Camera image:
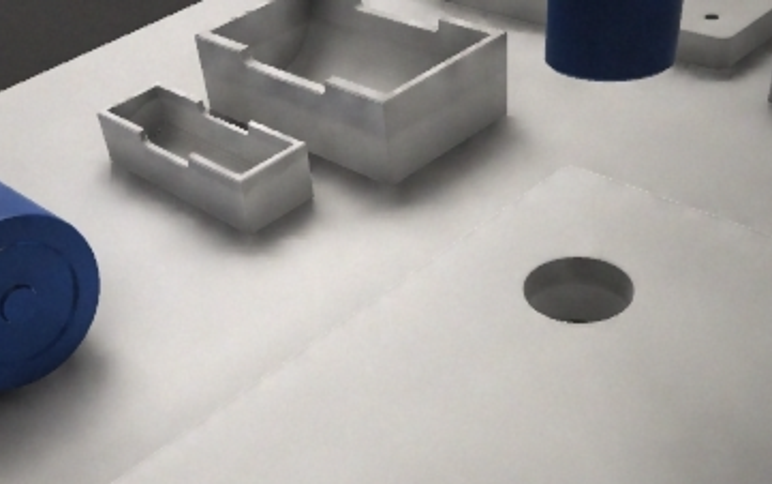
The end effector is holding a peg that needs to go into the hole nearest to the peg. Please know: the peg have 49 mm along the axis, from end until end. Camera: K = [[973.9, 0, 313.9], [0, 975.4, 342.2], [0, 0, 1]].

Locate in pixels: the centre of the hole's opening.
(578, 288)

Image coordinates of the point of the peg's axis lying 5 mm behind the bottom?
(612, 22)

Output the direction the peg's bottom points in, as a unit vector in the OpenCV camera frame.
[0.08, 0.83, 0.56]

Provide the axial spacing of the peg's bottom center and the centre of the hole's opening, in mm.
41.6

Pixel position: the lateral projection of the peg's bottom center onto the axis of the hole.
(591, 41)

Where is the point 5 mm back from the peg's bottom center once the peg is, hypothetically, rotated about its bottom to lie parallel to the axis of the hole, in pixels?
(611, 24)

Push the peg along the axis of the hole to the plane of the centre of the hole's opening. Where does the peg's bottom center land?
(591, 312)

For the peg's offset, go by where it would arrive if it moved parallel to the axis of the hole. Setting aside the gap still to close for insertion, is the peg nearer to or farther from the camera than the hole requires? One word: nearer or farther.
nearer

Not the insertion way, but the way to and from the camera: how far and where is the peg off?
6.0 mm too close to the camera

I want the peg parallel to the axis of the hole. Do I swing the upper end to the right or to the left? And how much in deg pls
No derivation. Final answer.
1° left

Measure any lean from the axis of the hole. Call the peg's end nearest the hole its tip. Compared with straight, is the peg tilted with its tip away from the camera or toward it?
It's tilted with its tip toward the camera.
